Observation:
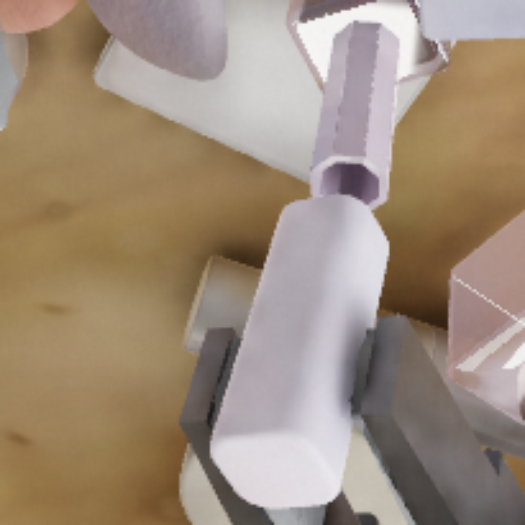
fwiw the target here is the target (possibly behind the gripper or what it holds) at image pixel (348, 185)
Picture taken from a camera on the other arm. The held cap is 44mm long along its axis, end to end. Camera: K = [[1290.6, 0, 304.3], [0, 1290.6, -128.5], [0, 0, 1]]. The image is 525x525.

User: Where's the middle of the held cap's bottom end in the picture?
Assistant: [334, 231]

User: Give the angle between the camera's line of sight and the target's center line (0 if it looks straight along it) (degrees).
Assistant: 43

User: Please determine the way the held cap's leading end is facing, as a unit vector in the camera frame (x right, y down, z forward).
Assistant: [0.21, -0.52, 0.83]

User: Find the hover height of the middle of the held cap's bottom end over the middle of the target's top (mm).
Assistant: 15.3

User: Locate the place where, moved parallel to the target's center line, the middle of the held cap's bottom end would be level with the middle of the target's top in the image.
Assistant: [344, 167]

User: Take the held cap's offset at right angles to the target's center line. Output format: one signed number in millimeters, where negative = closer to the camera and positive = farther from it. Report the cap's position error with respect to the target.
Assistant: -4.0

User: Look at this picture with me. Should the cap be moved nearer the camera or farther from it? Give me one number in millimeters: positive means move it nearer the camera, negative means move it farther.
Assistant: -4.0 mm

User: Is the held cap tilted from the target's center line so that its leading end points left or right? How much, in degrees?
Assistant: 5° right

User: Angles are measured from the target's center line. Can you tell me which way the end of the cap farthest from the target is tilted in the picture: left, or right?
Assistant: Left

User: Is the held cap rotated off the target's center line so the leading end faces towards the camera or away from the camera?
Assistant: towards

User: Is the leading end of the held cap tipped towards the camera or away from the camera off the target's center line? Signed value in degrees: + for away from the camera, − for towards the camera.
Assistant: -3

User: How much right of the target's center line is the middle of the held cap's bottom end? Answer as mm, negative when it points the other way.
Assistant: -1.3

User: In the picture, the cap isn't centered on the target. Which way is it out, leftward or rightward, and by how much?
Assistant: Leftward, 1.3 mm
